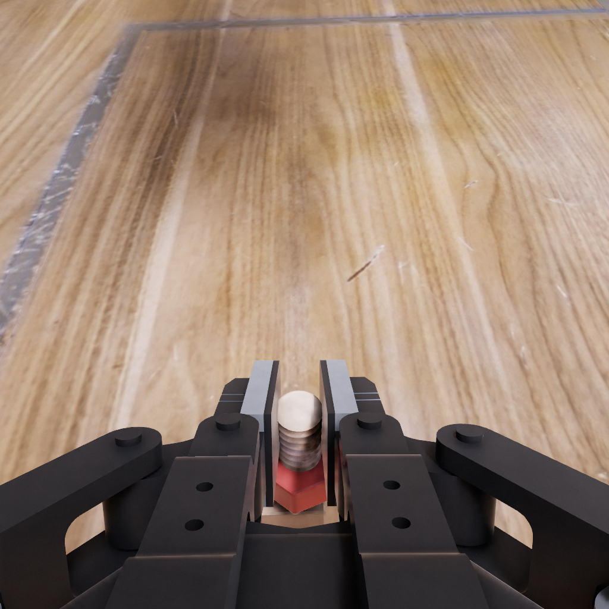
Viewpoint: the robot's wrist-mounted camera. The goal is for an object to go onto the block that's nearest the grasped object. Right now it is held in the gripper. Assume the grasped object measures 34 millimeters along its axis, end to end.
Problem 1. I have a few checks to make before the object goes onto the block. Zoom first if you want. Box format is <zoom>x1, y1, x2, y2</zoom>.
<zoom>180, 289, 500, 609</zoom>
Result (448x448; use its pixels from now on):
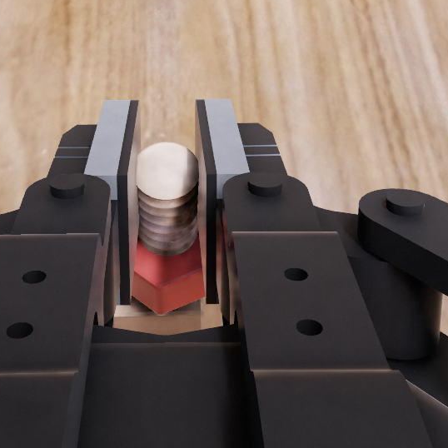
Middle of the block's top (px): (132, 248)
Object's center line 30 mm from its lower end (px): (166, 178)
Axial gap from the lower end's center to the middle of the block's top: 4 mm
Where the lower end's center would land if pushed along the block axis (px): (168, 267)
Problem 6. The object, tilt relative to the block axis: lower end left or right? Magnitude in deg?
Left, 1°
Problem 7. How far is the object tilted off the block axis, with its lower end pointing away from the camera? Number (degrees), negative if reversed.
+1
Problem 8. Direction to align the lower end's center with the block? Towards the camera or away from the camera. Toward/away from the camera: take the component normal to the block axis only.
Away
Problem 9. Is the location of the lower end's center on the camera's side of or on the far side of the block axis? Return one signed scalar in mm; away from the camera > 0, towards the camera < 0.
-5
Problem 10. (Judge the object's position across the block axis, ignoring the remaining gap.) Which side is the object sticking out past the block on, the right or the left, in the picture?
right
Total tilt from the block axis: 2°
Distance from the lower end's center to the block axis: 9 mm
